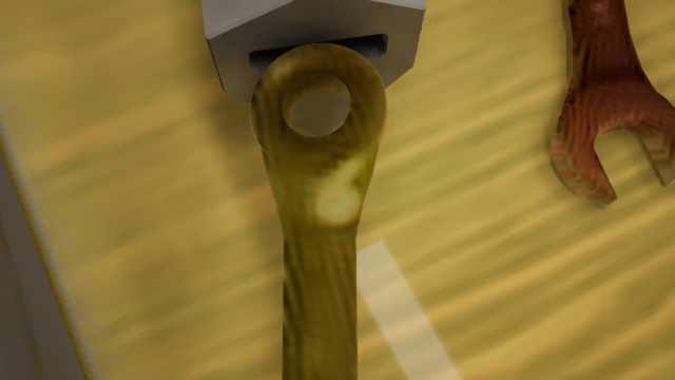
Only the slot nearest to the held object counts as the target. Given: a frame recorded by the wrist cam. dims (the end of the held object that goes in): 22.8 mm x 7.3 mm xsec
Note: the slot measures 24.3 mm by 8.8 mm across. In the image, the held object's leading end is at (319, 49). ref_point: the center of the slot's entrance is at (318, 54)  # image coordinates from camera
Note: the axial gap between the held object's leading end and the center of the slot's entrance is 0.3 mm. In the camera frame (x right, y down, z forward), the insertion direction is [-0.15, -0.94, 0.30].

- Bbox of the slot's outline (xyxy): [246, 32, 388, 75]
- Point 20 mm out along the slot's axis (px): (336, 161)
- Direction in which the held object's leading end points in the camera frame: [-0.01, -0.96, 0.29]
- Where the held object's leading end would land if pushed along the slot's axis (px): (319, 48)
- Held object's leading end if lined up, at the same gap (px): (318, 56)
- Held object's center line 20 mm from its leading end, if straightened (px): (337, 158)
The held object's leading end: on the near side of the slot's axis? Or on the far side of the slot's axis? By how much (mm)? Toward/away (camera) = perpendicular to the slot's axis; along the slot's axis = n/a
2.2 mm to the near side
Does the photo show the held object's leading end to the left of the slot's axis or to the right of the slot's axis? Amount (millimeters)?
0.3 mm right
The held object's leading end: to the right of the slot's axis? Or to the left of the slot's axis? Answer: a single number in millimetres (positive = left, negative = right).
-0.3
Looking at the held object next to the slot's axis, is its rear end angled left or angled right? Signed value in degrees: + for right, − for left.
-8.1
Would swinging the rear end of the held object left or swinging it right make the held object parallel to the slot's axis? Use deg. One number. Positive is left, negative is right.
-8.1
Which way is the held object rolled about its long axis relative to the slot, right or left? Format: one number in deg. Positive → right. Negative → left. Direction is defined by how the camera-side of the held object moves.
-9.0
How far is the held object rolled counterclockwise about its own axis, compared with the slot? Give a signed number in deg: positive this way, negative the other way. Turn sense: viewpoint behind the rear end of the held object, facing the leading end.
9.0
